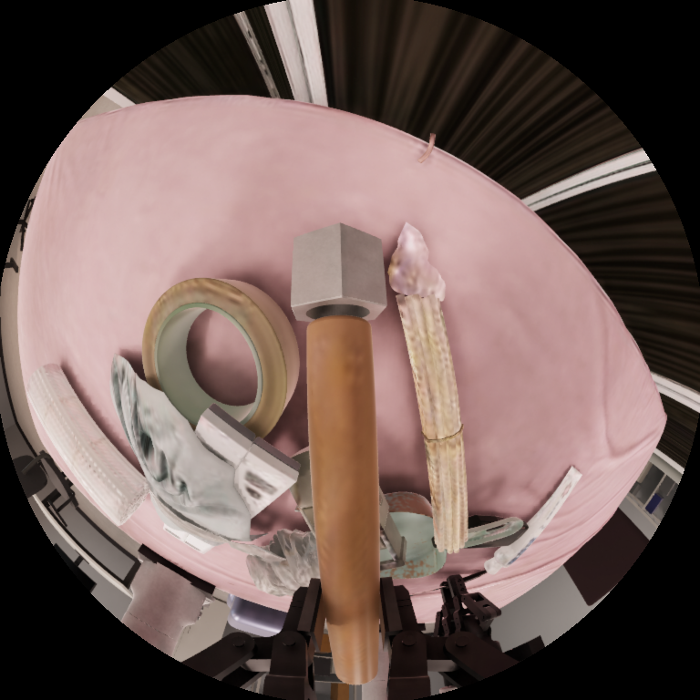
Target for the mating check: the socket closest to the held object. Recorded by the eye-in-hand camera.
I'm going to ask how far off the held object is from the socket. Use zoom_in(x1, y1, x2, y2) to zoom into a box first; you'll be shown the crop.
zoom_in(180, 270, 510, 600)
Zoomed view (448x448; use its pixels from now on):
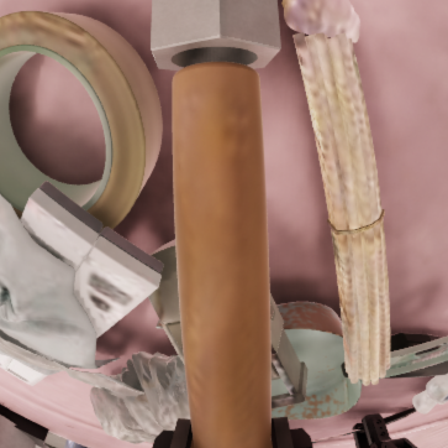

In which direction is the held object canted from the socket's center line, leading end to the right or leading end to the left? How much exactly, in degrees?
0°

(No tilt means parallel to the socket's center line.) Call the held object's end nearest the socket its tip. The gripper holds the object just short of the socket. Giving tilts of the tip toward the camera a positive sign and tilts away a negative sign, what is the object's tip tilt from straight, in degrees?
-6°

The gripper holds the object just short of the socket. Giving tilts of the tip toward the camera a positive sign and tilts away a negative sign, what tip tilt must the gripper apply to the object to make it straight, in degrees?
+6°

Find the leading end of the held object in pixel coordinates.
[215, 75]

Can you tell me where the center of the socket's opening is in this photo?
[214, 59]

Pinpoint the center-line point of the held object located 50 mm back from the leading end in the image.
[221, 242]

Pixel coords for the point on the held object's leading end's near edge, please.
[215, 59]

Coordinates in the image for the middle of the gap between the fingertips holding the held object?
[233, 445]

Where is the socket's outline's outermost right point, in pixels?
[257, 58]

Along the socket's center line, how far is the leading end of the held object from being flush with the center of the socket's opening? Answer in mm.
5 mm

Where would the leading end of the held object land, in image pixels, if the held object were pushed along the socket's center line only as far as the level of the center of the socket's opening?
[215, 57]
